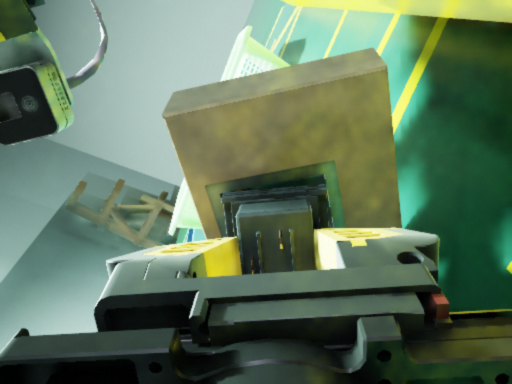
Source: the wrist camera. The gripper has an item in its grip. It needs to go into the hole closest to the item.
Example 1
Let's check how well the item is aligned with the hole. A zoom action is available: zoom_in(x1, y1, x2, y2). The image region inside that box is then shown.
zoom_in(180, 110, 420, 350)
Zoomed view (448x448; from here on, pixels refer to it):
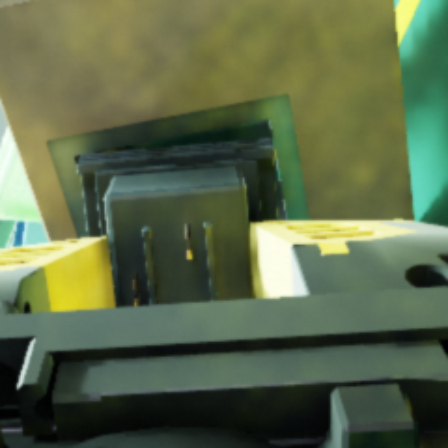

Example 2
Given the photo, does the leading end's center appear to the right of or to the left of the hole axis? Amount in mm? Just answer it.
Left, 1.9 mm

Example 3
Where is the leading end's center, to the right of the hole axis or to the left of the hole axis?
Left

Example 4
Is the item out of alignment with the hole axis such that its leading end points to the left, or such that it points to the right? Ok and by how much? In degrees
Right, 1°

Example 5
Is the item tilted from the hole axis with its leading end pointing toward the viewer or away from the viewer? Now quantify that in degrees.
Away, 20°

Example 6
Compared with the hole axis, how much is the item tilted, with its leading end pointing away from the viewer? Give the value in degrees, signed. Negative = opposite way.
20

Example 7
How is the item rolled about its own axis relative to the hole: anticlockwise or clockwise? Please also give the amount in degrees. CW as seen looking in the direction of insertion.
Clockwise, 7°

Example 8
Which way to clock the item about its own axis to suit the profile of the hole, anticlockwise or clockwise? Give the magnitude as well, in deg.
Anticlockwise, 7°
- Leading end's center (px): [183, 241]
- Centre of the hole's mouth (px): [190, 221]
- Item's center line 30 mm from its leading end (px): [182, 285]
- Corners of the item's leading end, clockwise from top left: [80, 153], [270, 137], [284, 327], [101, 340]
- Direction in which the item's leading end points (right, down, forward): [0.06, -0.19, 0.98]
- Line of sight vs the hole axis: 35°
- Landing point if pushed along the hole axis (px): [182, 218]
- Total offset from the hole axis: 2.1 mm
